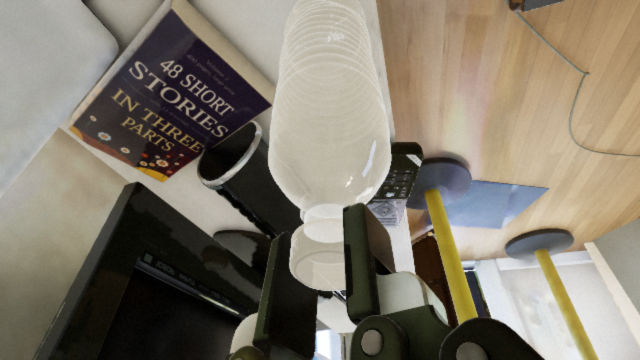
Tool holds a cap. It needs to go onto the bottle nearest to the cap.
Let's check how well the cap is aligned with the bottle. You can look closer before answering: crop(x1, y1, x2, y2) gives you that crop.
crop(260, 170, 410, 320)
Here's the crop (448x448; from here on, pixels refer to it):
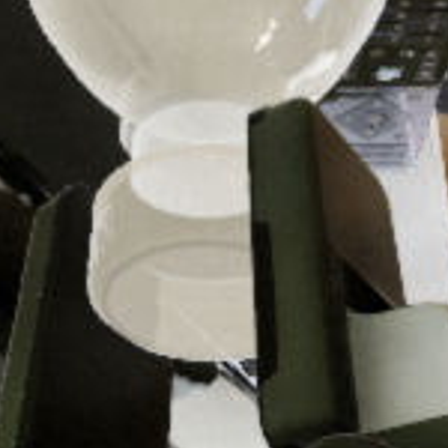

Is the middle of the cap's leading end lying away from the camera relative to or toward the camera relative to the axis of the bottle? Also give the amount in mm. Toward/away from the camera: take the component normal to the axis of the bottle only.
Toward, 14.2 mm

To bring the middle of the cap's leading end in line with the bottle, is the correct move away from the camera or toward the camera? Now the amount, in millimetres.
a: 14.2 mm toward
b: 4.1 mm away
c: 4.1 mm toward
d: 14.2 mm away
d

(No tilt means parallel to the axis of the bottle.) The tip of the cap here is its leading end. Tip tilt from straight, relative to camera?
9° away from the camera.

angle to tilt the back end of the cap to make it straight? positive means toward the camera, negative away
-9°

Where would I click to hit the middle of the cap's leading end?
[209, 219]

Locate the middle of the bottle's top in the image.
[207, 182]

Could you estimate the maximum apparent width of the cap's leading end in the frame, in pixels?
233 px

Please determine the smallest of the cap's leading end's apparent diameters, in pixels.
142 px

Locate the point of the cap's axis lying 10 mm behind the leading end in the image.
[208, 293]

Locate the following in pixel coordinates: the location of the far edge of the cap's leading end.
[210, 284]

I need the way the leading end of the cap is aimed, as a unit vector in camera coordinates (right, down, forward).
[0.04, -0.66, 0.75]

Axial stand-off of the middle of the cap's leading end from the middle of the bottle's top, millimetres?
13.1 mm

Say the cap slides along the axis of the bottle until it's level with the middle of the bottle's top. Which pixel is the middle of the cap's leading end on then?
[208, 127]

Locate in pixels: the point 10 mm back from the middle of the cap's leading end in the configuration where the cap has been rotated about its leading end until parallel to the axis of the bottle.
[210, 300]
